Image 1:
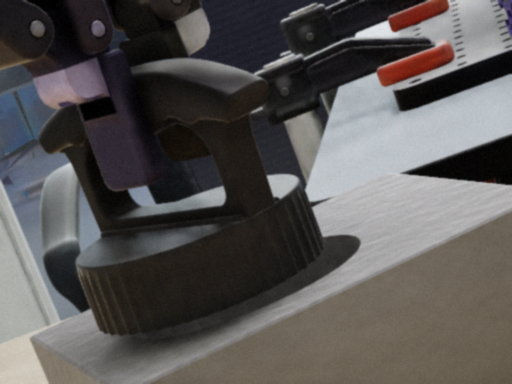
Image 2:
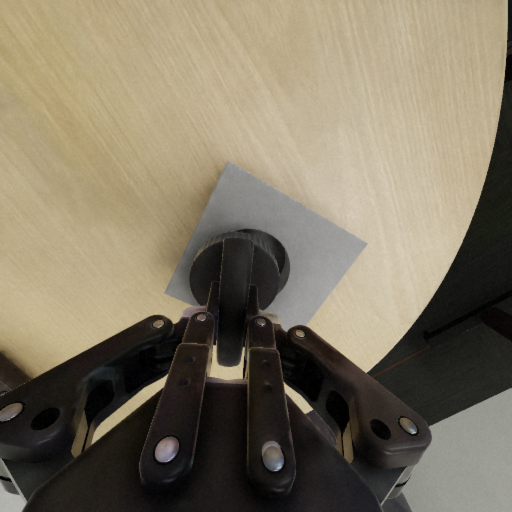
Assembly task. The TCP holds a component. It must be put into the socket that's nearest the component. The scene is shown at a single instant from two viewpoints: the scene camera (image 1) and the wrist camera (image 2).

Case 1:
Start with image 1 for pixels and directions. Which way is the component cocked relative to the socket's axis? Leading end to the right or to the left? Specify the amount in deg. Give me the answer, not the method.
left, 1 degree

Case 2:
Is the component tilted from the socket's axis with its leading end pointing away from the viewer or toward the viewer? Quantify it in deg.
away, 1 degree

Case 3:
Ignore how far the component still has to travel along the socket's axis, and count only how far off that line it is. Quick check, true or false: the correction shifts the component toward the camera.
False

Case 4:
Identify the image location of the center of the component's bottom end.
(211, 285)

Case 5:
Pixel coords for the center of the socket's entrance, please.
(244, 285)

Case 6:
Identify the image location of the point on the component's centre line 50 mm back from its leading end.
(150, 122)

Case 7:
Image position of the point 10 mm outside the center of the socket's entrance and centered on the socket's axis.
(232, 254)

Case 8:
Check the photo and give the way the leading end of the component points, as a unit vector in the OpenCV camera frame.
[0.34, 0.92, 0.18]

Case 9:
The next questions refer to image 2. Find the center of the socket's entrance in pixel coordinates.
(248, 269)

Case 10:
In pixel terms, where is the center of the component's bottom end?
(236, 270)

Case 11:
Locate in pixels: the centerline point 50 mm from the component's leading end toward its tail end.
(233, 306)

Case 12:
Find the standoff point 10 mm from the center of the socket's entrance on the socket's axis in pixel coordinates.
(249, 274)

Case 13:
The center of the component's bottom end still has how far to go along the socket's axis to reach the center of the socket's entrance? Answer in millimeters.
5.0 mm

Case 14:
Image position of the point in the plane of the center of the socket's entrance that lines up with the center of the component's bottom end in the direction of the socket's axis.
(236, 268)

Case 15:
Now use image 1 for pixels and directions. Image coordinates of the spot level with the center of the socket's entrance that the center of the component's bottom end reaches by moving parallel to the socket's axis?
(218, 301)

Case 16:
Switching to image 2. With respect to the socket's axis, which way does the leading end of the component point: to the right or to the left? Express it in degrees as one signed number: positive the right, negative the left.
0
